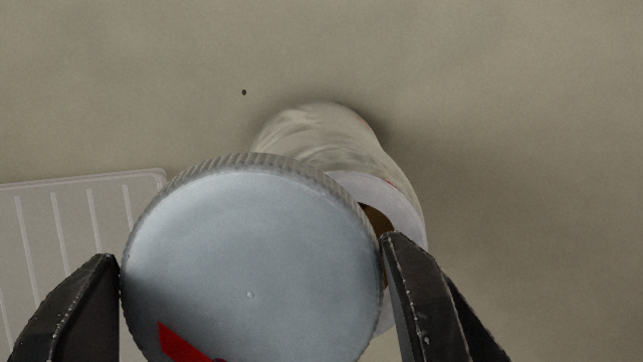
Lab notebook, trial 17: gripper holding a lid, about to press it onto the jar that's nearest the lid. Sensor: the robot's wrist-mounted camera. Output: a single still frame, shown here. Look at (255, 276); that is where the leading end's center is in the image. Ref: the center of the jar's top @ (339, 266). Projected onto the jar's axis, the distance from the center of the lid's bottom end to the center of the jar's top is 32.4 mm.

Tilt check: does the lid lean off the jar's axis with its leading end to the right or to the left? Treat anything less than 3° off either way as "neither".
Right
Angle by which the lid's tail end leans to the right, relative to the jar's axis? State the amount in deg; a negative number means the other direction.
-4
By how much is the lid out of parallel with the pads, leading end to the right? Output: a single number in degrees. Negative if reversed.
0
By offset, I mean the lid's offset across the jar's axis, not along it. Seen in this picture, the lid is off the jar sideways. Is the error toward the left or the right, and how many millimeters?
Toward the left, 18.6 mm
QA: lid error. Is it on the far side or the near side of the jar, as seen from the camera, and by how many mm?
Near side, 12.0 mm
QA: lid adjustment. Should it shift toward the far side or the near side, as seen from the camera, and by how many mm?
Far side, 12.0 mm
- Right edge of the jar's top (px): (428, 256)
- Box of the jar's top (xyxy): [250, 180, 426, 347]
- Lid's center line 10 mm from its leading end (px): (250, 296)
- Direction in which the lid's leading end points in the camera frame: [0.01, -0.25, 0.97]
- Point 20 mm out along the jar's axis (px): (346, 298)
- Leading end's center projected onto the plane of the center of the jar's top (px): (258, 227)
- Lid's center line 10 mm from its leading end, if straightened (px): (253, 295)
